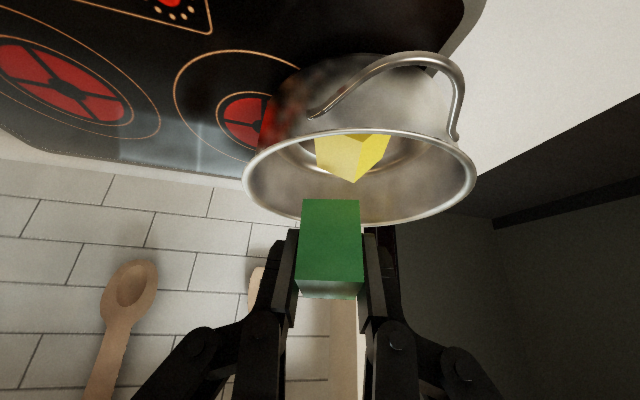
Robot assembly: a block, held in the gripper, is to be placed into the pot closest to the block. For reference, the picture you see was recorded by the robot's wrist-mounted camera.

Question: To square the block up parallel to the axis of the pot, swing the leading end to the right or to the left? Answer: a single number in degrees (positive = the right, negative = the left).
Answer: 1
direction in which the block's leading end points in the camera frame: [0.05, -0.83, 0.55]
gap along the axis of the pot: 13.4 mm
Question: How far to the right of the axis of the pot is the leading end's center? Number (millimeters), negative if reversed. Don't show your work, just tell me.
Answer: -11.2
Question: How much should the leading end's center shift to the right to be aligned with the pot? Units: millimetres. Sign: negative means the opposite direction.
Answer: 11.2
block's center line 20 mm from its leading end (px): (329, 254)
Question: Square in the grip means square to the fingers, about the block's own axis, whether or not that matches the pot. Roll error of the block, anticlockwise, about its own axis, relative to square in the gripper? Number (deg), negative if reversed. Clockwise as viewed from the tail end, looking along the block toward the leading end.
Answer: 2
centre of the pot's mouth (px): (351, 199)
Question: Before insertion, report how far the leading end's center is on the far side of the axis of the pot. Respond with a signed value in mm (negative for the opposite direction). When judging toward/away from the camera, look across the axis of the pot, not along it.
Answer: -5.5
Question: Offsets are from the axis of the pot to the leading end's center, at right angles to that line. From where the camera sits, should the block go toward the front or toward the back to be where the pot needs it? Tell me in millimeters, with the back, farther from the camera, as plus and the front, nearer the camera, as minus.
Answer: +5.5 mm
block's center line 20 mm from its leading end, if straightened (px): (329, 256)
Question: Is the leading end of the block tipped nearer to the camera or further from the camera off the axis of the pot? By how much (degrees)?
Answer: 11 degrees further
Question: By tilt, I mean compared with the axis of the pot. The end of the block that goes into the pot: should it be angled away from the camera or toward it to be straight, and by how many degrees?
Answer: Toward the camera, 11°
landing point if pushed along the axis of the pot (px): (331, 195)
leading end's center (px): (330, 218)
